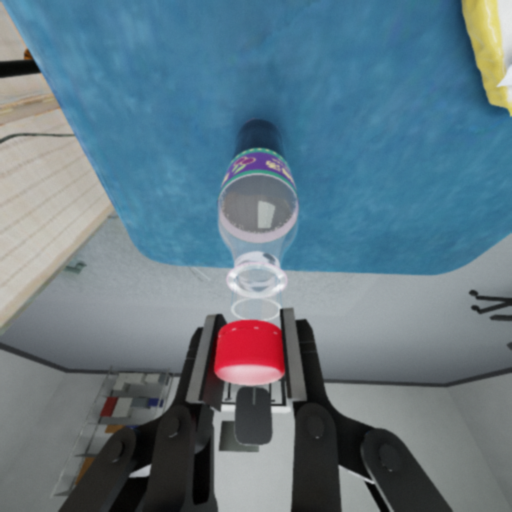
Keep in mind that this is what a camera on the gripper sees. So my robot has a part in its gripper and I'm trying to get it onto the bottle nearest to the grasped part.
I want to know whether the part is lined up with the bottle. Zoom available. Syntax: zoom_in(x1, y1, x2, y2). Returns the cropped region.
zoom_in(200, 260, 320, 380)
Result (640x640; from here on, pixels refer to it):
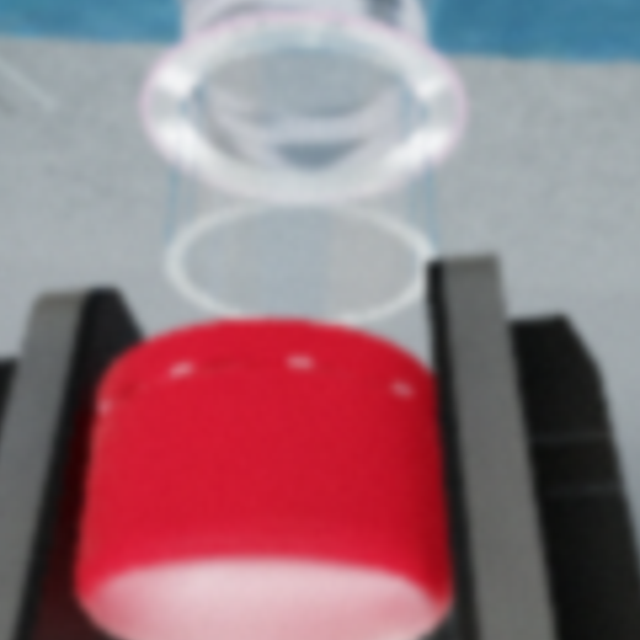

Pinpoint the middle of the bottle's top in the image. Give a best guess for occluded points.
(300, 269)

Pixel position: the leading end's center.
(270, 404)

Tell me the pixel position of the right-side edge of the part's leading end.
(441, 407)

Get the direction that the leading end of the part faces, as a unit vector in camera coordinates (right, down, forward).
[0.01, -0.68, 0.74]

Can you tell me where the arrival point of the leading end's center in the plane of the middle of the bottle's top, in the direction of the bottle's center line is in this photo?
(274, 301)

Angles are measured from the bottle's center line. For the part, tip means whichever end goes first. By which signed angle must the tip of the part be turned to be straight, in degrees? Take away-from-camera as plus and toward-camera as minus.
-5°

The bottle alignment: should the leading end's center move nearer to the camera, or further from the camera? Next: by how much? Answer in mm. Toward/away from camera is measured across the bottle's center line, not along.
nearer, 6.7 mm

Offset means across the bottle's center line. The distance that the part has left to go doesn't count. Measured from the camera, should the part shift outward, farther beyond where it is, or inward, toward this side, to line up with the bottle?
Inward

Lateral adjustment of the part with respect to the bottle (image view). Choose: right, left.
Right

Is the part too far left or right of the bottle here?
left
